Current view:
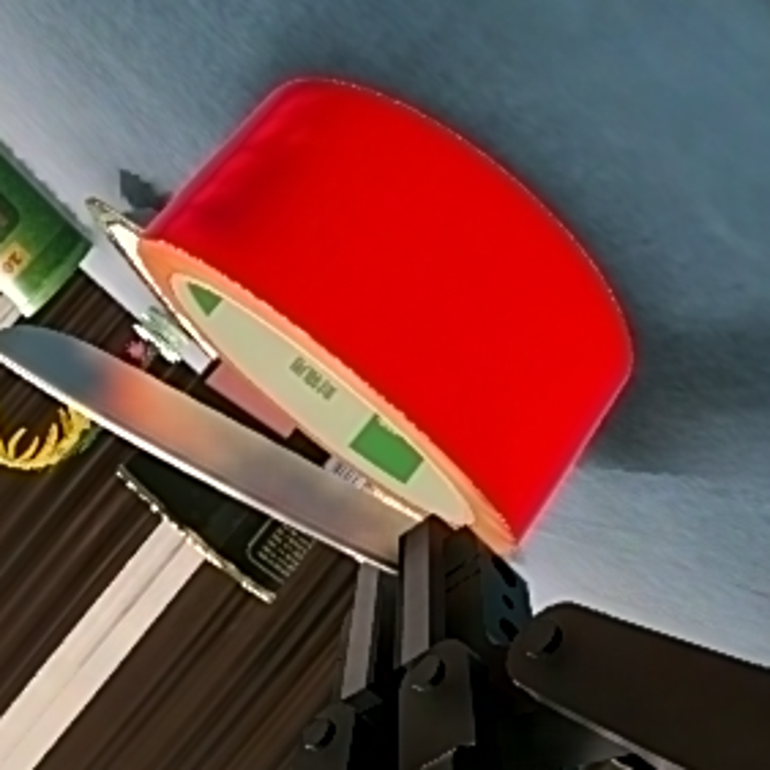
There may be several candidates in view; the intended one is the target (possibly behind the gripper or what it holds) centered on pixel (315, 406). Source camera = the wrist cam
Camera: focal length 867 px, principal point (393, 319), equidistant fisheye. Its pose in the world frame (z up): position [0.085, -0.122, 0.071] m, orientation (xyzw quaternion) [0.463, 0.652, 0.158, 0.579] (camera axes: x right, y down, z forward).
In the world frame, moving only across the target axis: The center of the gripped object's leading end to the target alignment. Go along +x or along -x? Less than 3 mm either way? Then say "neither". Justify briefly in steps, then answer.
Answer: Move right ≈ 4.5 mm, along [0.36, 0.93, 0.00]
Move to the far side ≈ -28.1 mm, along [0.93, -0.36, 0.00]
x: 4.5 × 0.36 + -28.1 × 0.93 = -24.5 mm
=> -x
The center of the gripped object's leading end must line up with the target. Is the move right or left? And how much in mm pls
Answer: right, 4.5 mm
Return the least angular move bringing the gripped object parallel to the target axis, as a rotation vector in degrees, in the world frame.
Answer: [10, -7, 0]
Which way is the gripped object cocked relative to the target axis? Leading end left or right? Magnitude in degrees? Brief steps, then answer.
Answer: Leading end at (260, 441)
10 mm back along its center line: (240, 477)
If it were straight, that would be at (233, 473)
The difference has a component of 8.5 px right
At about 4.21 px/mm, that's 8.5 / 4.21 = 2.0 mm
Its tail end leans asin(2.0 / 10) = 12° that way, so its leading end points left
=> left, 12°
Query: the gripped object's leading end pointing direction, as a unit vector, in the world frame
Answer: [-0.12, -0.17, -0.98]
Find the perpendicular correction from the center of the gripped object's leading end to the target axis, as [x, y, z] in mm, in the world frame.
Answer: [-24.6, 14.3, 0.0]
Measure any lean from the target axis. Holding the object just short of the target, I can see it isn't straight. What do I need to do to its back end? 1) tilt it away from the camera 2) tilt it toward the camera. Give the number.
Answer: 2
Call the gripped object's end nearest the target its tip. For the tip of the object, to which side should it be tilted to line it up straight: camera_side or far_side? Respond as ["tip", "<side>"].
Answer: ["tip", "far_side"]
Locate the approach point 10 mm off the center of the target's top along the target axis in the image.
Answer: (285, 442)
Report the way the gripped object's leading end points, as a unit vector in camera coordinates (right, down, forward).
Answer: [0.45, -0.86, 0.22]
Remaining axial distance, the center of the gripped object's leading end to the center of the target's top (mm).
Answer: 10.9 mm
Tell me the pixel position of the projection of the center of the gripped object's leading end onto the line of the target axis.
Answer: (282, 446)
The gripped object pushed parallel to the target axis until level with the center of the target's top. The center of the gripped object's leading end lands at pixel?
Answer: (289, 406)
